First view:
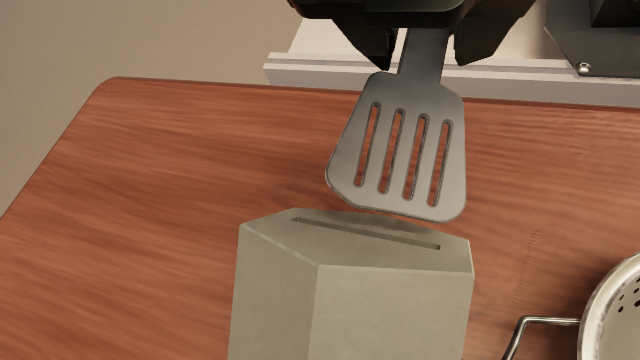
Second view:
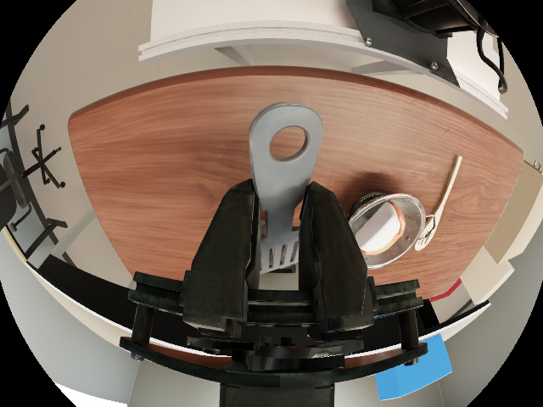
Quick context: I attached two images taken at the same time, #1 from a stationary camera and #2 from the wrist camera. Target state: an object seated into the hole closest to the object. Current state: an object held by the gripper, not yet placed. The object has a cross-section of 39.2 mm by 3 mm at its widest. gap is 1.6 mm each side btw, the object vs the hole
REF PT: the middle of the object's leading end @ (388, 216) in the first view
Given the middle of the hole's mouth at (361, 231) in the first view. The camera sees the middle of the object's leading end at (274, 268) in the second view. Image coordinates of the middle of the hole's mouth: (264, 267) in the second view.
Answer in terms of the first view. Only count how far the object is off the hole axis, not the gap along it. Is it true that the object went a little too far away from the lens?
No
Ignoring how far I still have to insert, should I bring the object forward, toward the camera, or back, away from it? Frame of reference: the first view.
I should bring it back.
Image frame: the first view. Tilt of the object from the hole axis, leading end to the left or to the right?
left
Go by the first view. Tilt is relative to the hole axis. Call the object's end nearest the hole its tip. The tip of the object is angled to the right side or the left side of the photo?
It is angled to the left side.
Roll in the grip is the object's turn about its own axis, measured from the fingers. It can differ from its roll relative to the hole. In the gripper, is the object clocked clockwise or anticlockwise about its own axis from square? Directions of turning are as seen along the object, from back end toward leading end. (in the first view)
anticlockwise
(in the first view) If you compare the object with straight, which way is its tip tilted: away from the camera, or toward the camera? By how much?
Toward the camera, 18 degrees
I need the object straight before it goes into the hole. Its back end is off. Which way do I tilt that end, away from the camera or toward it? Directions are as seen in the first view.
Toward the camera.
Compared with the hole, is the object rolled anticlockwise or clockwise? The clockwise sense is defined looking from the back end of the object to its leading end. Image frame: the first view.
anticlockwise
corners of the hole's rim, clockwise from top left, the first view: (288, 220), (297, 216), (440, 244), (439, 250)
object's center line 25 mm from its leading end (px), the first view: (407, 130)
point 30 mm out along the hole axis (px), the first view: (375, 124)
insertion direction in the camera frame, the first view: [-0.11, 0.99, 0.10]
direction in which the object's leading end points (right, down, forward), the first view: [-0.25, 0.95, -0.20]
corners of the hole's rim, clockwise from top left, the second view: (233, 261), (295, 264), (295, 273), (233, 270)
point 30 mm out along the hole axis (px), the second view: (261, 262)
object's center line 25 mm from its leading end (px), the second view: (277, 249)
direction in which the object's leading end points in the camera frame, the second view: [-0.03, 0.69, 0.72]
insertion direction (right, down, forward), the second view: [0.01, 0.42, 0.91]
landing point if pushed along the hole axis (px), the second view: (274, 269)
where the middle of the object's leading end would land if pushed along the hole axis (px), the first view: (386, 237)
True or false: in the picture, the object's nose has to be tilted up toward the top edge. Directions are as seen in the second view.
True
